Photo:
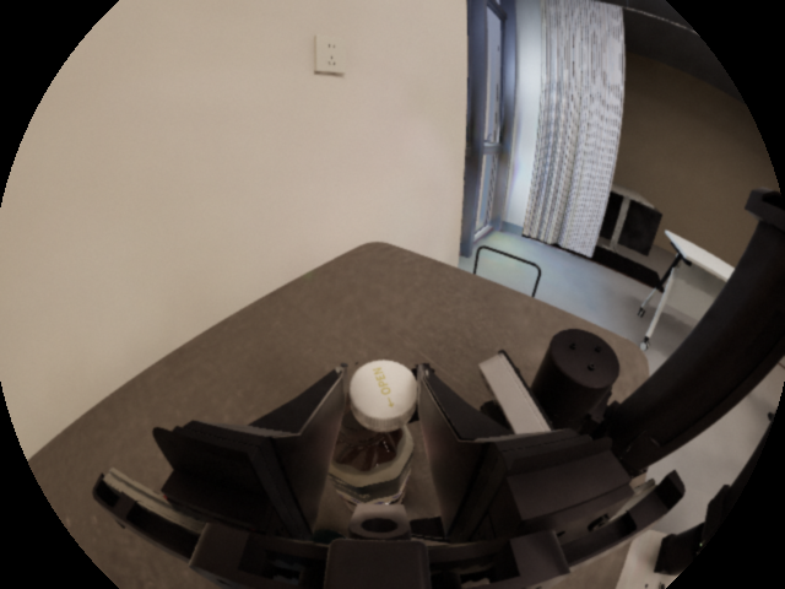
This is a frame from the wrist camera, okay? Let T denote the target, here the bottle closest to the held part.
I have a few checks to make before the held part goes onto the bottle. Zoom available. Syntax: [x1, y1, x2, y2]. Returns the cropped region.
[320, 330, 470, 480]
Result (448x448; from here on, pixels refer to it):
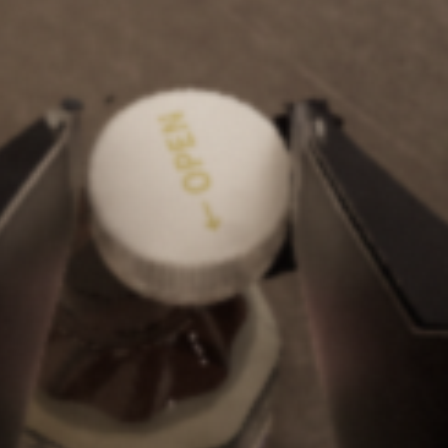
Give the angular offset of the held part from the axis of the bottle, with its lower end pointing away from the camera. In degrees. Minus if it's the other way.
6
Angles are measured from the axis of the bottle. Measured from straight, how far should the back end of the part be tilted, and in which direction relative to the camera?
6°, away from the camera
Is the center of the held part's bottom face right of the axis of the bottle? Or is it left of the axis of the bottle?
right
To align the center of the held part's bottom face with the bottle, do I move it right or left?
left
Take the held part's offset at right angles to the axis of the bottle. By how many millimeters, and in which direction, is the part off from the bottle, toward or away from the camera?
4.7 mm toward the camera
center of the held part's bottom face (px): [188, 218]
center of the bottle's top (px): [115, 235]
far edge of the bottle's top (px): [111, 177]
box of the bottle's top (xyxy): [43, 177, 187, 298]
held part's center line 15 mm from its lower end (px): [189, 171]
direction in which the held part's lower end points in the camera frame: [-0.03, 0.75, 0.66]
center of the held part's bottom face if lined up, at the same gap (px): [109, 200]
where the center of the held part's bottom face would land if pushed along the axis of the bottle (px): [189, 253]
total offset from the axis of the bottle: 1.30 cm
